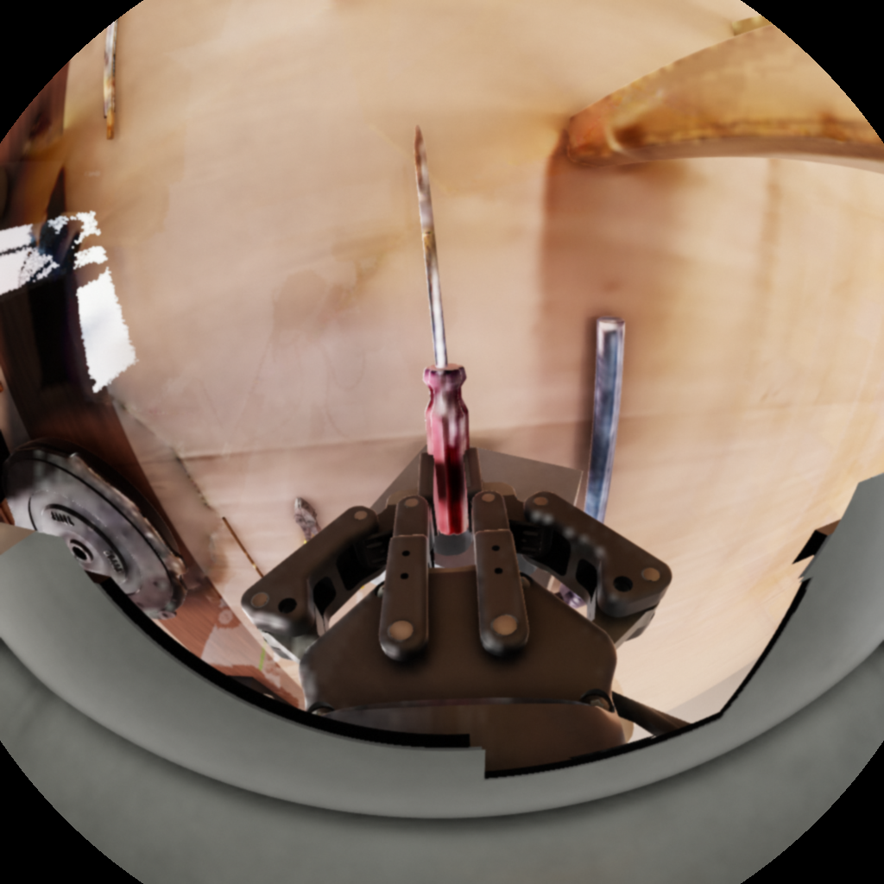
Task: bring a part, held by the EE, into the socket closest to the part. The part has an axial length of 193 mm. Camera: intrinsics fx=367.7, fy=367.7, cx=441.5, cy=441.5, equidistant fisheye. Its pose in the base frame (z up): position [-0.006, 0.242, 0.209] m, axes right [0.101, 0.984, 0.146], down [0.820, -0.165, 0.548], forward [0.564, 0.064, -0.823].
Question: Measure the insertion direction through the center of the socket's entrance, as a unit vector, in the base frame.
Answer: [1.00, -0.03, 0.00]

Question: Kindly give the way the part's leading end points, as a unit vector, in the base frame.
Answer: [0.98, -0.06, 0.19]

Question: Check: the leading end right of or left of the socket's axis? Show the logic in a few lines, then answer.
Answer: Leading end at (452,527), socket at (450,538)
Gap along the axis ≈ 3.0 mm
Pushed straight in, it lands at (453,531)
Its miss has a component of 3.6 px right
Scale that way ≈ 1.91 px/mm
Offset = 3.6 / 1.91 = 1.9 mm
Answer: right

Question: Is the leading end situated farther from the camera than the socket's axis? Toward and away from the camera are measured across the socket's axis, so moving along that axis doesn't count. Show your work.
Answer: Leading end at (452,527), socket at (450,538)
Gap along the axis ≈ 3.0 mm
Pushed straight in, it lands at (453,531)
Its miss has a component of 7.5 px farther from the camera
Scale that way ≈ 1.42 px/mm
Offset = 7.5 / 1.42 = 5.3 mm
Answer: yes

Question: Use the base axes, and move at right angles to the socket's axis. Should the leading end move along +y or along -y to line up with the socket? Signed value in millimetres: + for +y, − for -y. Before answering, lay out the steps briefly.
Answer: Move right ≈ -1.9 mm, along [0.03, 0.99, 0.10]
Move farther from the camera ≈ -5.3 mm, along [0.00, 0.10, -0.99]
y: -1.9 × 0.99 + -5.3 × 0.1 = -2.4 mm
Answer: -2.4

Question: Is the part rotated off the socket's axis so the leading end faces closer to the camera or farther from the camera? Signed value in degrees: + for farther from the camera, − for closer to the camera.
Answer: -11

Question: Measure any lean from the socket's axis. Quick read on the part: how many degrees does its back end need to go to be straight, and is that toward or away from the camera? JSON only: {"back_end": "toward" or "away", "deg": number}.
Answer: {"back_end": "toward", "deg": 11}

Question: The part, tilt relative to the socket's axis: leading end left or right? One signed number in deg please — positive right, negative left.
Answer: -1

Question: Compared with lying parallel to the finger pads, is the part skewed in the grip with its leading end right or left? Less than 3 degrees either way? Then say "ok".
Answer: ok
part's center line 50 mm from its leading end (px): (447,439)
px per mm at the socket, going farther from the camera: 1.4
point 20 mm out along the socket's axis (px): (447,512)
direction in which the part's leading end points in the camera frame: [0.07, 0.92, 0.39]
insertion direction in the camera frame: [0.07, 0.82, 0.56]
